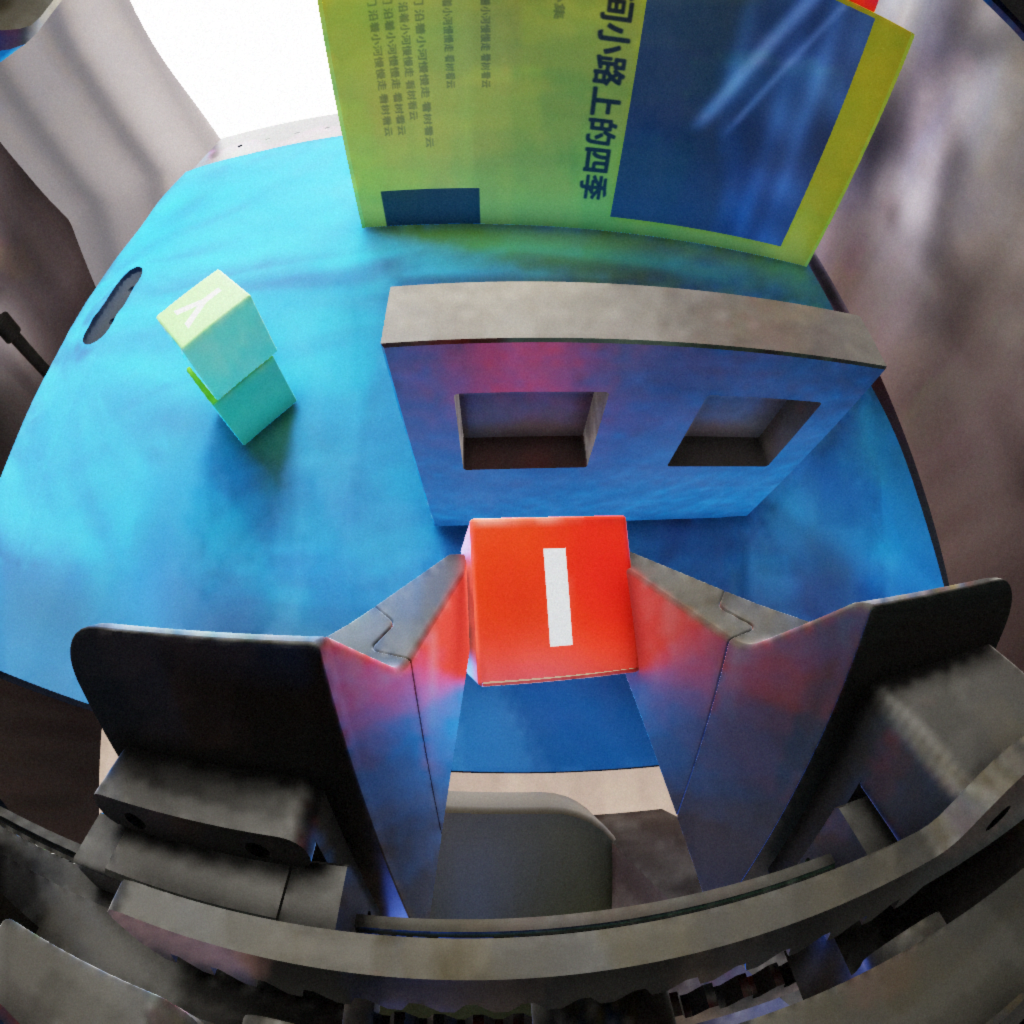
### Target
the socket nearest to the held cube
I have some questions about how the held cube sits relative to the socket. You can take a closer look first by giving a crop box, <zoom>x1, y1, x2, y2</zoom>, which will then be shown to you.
<zoom>320, 220, 850, 750</zoom>
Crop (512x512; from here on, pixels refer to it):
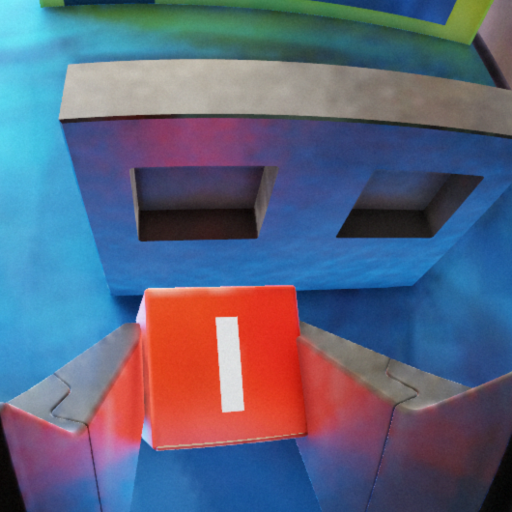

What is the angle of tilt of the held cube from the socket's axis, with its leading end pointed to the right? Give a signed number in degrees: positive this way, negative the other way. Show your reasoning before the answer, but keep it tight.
Leading end at [207, 302]
20 mm back along its center line: [214, 394]
If it were straight, that would be at [213, 392]
The difference has a component of 0.9 px to the right
At about 4.79 px/mm, that's 0.9 / 4.79 = 0.2 mm
Its tail end leans asin(0.2 / 20) = 1° that way, so its leading end points to the left
Final answer: -1

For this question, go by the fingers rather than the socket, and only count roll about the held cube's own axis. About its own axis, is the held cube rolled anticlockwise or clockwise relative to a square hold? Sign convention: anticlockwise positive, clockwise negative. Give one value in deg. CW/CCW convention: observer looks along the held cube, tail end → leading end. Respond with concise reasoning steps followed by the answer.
Across its leading end, its midline runs from [139, 304] to [272, 300]
Square in the fingers, that would run from [139, 305] to [274, 298]
So it's rolled about 7° clockwise
Final answer: -7

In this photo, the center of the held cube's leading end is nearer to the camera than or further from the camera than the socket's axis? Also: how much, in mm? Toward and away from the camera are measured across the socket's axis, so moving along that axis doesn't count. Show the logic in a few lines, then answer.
Leading end at [207, 302], socket at [201, 207]
Gap along the axis ≈ 28.2 mm
Pushed straight in, it lands at [200, 195]
Its miss has a component of 12.3 px nearer to the camera
Scale that way ≈ 2.2 px/mm
Offset = 12.3 / 2.2 = 5.6 mm
Final answer: nearer, 5.6 mm

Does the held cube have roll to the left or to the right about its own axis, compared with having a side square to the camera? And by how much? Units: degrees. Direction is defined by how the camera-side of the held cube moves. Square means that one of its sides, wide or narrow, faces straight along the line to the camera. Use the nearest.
right, 12°

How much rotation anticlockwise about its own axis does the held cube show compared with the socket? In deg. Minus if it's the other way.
-7

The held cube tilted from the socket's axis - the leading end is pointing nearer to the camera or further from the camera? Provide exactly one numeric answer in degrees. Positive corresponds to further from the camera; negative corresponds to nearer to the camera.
-10

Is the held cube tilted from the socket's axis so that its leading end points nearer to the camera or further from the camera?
nearer

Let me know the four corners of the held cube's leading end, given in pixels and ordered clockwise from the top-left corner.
[144, 287], [296, 284], [253, 313], [135, 316]

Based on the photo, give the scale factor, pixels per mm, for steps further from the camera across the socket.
2.1
